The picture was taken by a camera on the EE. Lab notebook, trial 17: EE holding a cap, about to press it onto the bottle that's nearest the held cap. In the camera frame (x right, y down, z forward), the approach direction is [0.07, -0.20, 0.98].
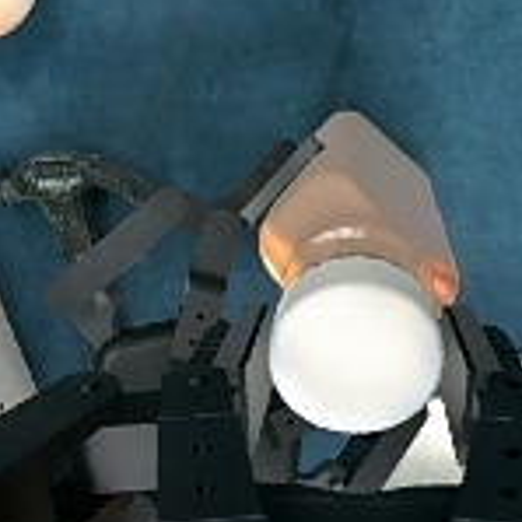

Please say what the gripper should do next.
It's lined up and straight, so push it straight on.
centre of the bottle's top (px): [356, 313]
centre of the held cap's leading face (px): [356, 332]
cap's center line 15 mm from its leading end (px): [356, 364]
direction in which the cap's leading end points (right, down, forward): [0.04, -0.23, 0.97]
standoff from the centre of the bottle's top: 10 mm
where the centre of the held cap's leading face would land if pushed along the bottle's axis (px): [357, 314]
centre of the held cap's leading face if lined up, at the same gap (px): [355, 331]
